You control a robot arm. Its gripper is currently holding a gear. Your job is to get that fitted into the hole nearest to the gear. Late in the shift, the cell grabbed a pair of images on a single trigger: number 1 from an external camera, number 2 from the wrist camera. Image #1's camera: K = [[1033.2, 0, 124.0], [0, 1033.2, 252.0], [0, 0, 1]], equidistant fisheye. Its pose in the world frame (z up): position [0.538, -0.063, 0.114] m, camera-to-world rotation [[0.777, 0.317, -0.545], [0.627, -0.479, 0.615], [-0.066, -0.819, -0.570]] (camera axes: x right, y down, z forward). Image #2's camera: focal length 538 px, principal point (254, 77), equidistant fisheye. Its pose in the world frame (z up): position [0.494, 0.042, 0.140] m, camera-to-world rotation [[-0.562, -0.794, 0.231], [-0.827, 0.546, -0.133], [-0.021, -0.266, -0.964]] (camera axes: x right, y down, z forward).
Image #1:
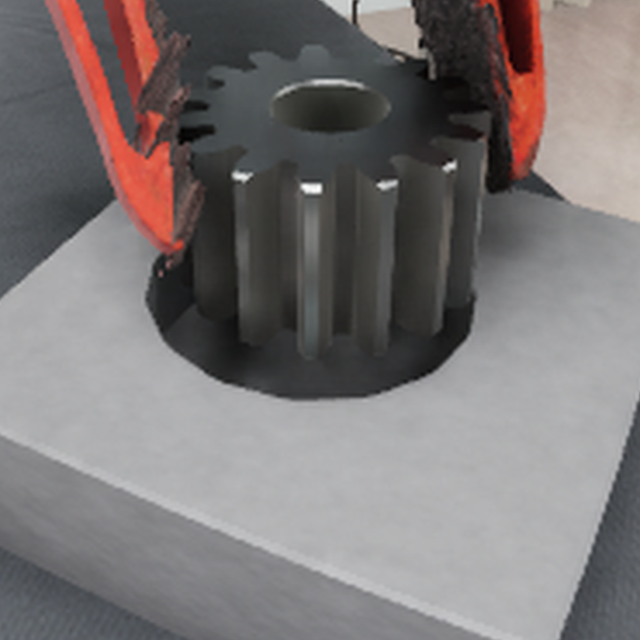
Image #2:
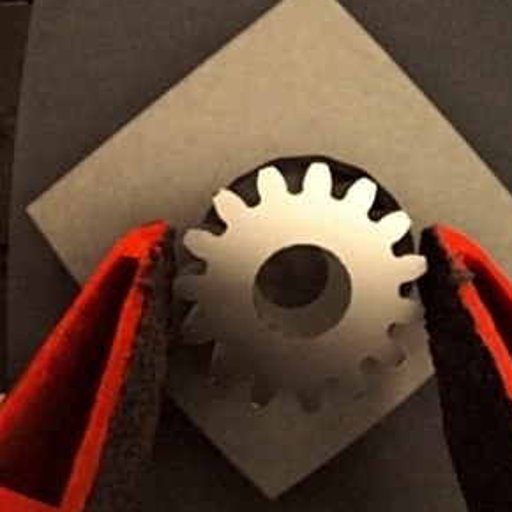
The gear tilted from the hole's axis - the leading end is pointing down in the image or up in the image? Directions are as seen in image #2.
up
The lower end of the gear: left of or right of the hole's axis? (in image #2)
left
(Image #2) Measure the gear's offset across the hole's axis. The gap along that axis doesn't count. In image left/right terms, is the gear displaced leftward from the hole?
Yes
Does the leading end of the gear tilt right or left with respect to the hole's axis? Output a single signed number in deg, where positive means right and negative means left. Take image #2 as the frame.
-1.4
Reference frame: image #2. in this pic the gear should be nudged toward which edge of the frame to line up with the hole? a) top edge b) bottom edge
a
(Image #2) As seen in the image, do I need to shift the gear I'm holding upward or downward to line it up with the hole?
upward
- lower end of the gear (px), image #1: (328, 265)
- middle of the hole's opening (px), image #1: (311, 287)
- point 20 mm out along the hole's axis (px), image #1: (317, 164)
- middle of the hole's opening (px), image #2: (306, 265)
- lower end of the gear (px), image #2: (291, 272)
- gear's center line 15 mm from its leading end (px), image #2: (297, 282)
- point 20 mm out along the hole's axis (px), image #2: (314, 273)
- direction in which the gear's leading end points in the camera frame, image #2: [0.00, 0.24, 0.97]
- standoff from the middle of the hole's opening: 1.9 mm
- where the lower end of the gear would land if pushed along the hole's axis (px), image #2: (291, 271)
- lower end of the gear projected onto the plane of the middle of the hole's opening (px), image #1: (327, 276)
